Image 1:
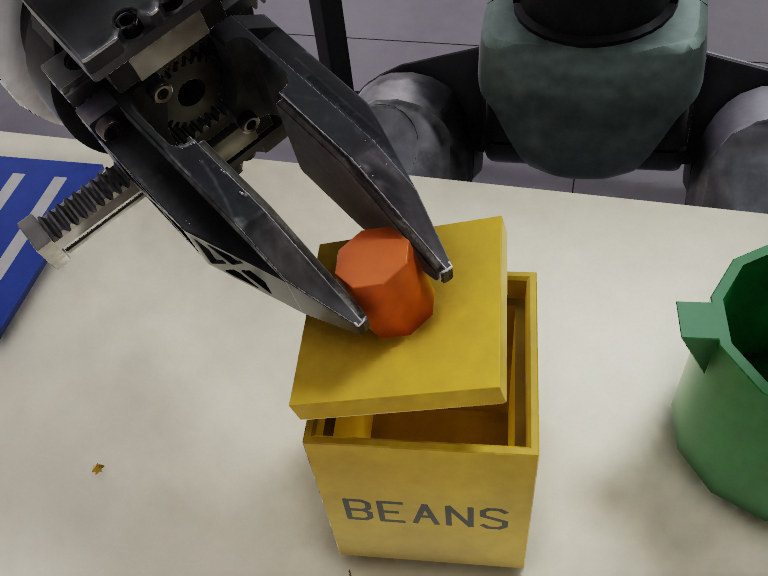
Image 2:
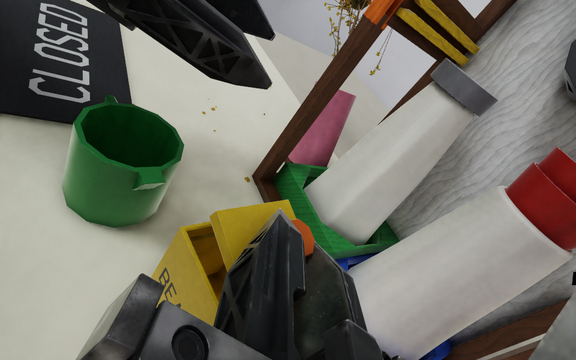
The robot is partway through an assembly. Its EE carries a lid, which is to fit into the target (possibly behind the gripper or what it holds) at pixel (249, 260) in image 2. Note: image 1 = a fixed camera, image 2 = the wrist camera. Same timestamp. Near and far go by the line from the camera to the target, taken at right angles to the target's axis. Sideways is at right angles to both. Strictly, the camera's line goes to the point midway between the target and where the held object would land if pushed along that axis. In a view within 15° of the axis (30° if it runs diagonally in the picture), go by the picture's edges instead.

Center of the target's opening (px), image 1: (427, 351)
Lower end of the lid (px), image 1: (409, 327)
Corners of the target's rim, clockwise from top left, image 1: (342, 272), (528, 277), (529, 447), (312, 435)
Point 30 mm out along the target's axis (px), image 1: (420, 269)
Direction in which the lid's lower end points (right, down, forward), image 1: [0.33, 0.60, 0.73]
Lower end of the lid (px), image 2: (263, 255)
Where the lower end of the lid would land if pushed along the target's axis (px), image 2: (253, 266)
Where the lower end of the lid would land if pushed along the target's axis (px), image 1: (412, 353)

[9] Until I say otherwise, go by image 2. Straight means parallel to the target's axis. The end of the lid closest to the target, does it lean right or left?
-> It leans left.

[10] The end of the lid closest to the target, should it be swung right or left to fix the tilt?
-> It should be swung right.

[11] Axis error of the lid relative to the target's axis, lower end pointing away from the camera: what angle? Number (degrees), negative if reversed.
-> 4

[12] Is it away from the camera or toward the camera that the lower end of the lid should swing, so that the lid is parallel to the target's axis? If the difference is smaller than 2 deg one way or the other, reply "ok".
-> Toward

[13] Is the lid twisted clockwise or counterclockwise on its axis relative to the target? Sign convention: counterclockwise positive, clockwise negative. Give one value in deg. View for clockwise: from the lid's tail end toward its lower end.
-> 0

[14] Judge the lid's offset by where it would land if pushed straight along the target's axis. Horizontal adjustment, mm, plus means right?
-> -3.5 mm

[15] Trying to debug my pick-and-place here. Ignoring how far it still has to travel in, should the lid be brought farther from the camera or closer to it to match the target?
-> Farther

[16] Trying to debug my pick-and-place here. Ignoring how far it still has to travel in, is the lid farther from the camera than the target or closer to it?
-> Closer

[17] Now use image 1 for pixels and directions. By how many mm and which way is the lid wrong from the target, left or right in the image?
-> 3.5 mm left
